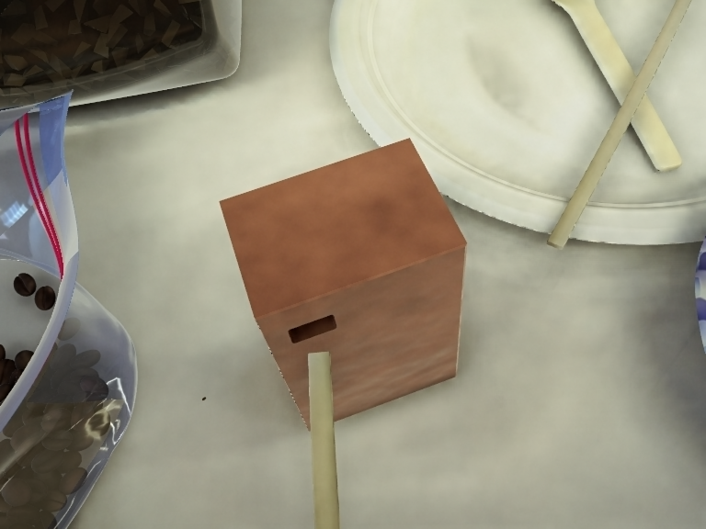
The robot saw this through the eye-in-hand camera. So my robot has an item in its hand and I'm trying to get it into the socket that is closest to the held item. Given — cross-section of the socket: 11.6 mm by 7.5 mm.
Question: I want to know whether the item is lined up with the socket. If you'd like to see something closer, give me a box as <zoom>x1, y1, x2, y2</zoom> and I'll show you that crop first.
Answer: <zoom>250, 260, 430, 440</zoom>
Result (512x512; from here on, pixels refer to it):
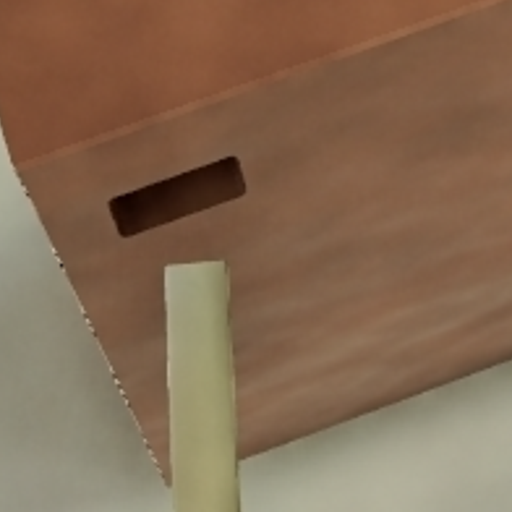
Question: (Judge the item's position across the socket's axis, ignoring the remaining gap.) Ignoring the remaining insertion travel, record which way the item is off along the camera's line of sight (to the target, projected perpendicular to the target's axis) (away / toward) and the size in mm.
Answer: Away, 2.2 mm
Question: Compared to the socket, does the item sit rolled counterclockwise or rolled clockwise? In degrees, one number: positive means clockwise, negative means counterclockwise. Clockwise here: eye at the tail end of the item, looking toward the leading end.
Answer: +1
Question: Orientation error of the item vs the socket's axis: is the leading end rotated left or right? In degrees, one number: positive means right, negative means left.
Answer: +12
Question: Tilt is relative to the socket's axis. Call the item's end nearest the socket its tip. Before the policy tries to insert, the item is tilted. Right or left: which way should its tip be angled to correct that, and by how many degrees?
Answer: Left, 12 degrees
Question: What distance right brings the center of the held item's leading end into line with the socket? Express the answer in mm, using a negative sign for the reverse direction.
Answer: +0.5
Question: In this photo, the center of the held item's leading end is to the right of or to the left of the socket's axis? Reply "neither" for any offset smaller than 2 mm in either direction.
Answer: neither
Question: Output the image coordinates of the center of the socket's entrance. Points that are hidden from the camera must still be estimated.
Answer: (178,197)
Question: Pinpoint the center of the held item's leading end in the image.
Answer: (196,266)
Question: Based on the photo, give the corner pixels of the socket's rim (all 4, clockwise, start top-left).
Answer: (105,200), (237,153), (248,194), (121,239)
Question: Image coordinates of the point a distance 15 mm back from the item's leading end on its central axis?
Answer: (213,436)
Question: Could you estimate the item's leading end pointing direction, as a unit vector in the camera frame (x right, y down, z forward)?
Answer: [-0.12, -0.83, 0.54]
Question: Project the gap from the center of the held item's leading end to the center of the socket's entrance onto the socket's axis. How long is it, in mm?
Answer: 5.6 mm
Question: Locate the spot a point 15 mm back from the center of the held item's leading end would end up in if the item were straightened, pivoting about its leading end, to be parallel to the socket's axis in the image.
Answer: (252,426)
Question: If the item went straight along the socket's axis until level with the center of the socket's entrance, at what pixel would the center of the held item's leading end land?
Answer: (176,210)
